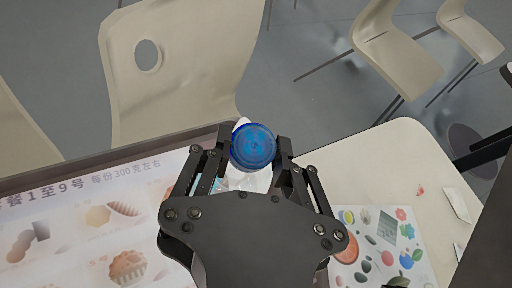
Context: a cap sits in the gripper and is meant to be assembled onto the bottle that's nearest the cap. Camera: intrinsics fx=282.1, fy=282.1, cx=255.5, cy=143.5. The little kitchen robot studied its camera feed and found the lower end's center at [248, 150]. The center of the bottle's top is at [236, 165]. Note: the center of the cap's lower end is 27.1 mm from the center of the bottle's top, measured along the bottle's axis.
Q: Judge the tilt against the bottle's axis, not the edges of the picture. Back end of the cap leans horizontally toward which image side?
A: Left
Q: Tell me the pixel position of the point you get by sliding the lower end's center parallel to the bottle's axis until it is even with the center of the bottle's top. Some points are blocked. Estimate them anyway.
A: [237, 165]
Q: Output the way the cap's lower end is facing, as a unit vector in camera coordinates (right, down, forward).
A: [-0.24, 0.22, 0.95]
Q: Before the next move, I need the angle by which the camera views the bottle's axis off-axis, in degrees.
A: 29°
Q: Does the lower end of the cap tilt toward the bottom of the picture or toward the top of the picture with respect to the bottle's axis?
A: up
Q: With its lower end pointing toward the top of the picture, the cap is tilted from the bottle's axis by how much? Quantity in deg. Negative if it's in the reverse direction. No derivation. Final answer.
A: 15
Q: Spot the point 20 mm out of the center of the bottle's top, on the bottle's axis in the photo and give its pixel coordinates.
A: [244, 154]
